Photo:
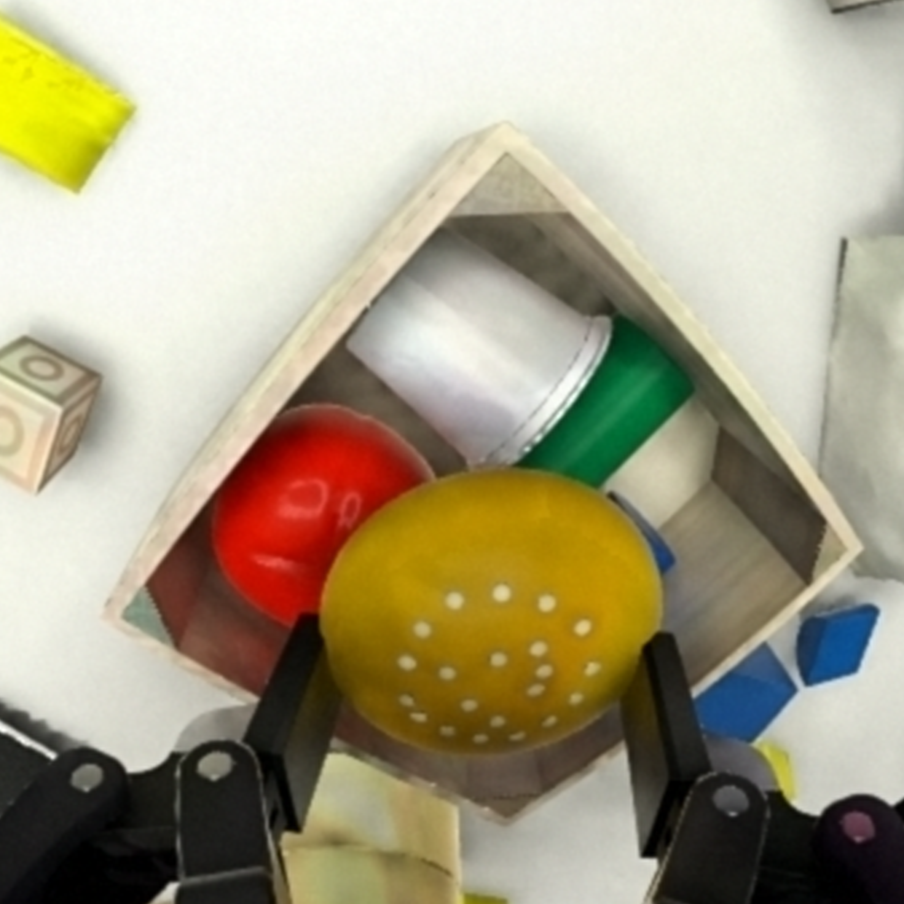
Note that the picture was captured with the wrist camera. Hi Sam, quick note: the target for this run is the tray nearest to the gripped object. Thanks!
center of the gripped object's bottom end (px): (489, 607)
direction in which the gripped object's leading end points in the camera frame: [-0.03, -0.54, 0.84]

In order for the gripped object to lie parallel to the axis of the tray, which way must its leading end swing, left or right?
left
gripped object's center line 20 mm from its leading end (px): (504, 683)

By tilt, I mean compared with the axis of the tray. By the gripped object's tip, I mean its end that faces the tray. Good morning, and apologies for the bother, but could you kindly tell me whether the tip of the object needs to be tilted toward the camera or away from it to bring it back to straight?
Away
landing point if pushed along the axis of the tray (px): (484, 585)

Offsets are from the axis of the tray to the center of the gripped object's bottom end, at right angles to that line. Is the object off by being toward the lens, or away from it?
Toward the lens, 3.4 mm.

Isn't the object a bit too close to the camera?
Yes
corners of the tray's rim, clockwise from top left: (504, 147), (847, 550), (504, 820), (121, 615)

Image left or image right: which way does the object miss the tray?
Image left

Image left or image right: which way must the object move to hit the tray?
Image right
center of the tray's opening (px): (513, 591)
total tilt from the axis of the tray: 4 deg
